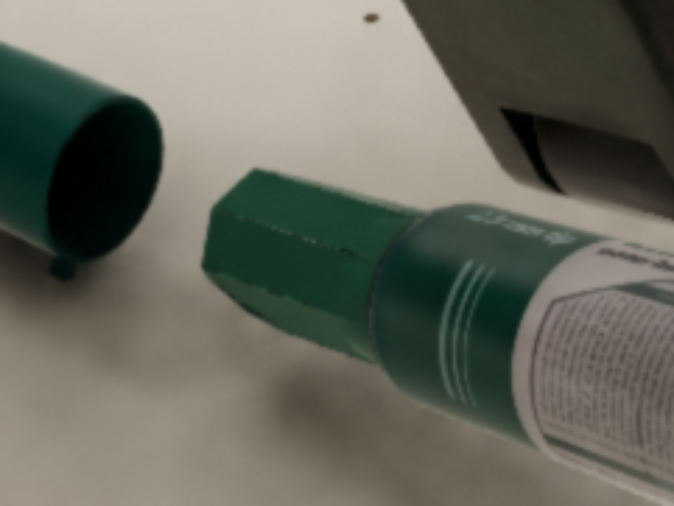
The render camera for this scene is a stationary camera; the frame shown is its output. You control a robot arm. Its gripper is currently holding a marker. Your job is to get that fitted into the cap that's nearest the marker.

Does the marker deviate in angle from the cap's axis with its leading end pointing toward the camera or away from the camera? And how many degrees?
18° away

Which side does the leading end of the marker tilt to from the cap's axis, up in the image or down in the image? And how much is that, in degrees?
4° down

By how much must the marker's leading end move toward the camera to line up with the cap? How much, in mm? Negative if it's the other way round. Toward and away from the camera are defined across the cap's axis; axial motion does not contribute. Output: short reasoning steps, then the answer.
Leading end at (265, 242), cap at (103, 180)
Gap along the axis ≈ 20.1 mm
Pushed straight in, it lands at (120, 173)
Its miss has a component of 12.6 px away from the camera
Scale that way ≈ 5.93 px/mm
Offset = 12.6 / 5.93 = 2.1 mm
Final answer: 2.1

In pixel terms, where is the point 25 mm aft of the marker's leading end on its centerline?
(419, 293)

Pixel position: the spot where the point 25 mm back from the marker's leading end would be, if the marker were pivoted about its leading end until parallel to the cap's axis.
(458, 335)
